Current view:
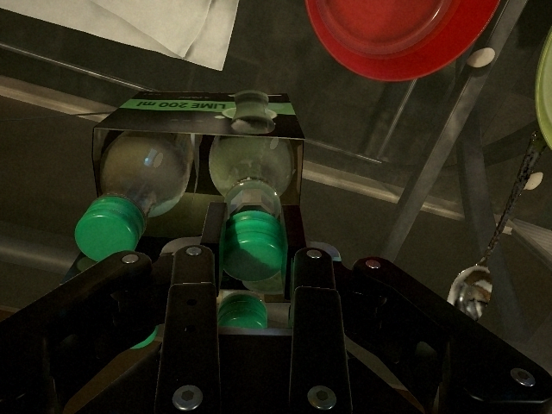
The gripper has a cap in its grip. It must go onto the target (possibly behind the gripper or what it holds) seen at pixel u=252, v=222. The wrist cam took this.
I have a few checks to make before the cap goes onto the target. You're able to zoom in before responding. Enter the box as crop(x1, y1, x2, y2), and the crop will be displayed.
crop(190, 170, 310, 290)
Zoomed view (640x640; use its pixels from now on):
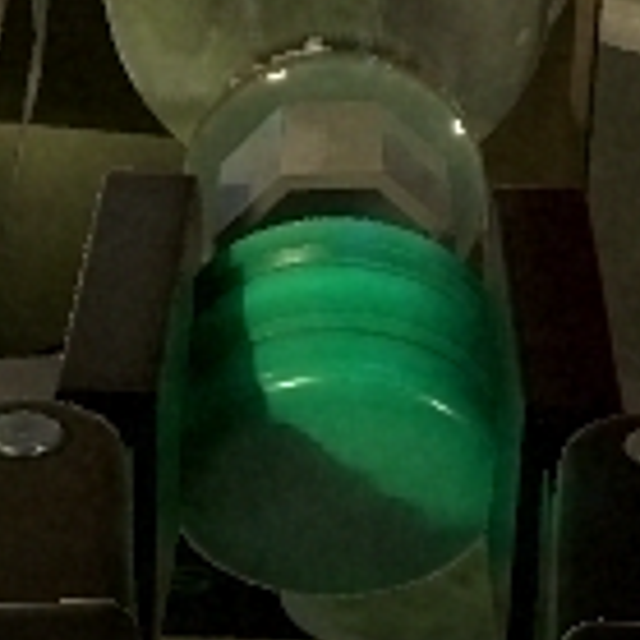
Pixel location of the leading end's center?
(335, 335)
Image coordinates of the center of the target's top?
(335, 279)
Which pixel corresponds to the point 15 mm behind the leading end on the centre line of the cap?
(335, 482)
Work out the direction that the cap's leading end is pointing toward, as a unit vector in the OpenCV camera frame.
[-0.04, -0.67, 0.74]
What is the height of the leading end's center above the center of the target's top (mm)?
5.4 mm
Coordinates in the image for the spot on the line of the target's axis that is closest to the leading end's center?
(335, 313)
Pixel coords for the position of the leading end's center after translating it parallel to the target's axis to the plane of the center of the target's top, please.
(335, 300)
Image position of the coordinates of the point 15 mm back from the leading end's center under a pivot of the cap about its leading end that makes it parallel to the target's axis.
(335, 441)
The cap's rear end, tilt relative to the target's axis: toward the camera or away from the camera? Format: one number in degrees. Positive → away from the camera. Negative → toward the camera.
15
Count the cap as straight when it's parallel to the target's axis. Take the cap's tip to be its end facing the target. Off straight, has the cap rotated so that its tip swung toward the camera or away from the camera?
Toward the camera
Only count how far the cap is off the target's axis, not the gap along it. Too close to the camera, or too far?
Too far.
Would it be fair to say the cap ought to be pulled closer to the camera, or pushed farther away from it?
pulled
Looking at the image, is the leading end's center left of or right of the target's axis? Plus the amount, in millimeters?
0.0 mm
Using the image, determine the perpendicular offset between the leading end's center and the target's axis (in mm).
1.9 mm
